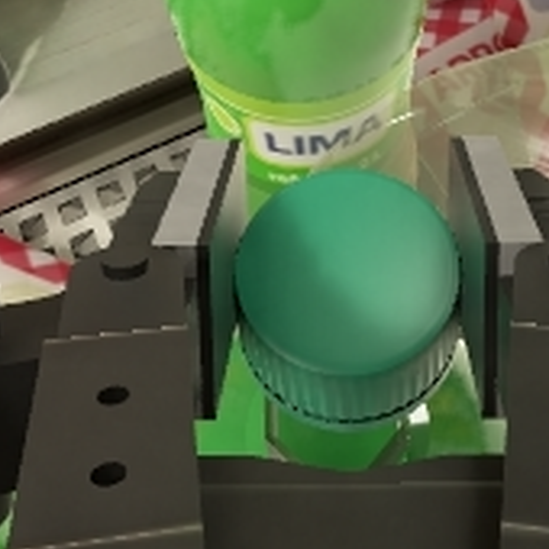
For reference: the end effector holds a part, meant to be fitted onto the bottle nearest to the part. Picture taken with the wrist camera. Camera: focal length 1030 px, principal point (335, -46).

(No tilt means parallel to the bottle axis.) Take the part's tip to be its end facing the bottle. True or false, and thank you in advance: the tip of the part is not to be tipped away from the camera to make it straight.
False
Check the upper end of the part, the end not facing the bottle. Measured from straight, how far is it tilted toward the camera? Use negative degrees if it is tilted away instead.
-4°
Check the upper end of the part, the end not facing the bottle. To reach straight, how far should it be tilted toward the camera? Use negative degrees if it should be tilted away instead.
4°
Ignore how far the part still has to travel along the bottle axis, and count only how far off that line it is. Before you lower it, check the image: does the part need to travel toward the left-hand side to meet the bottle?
Yes
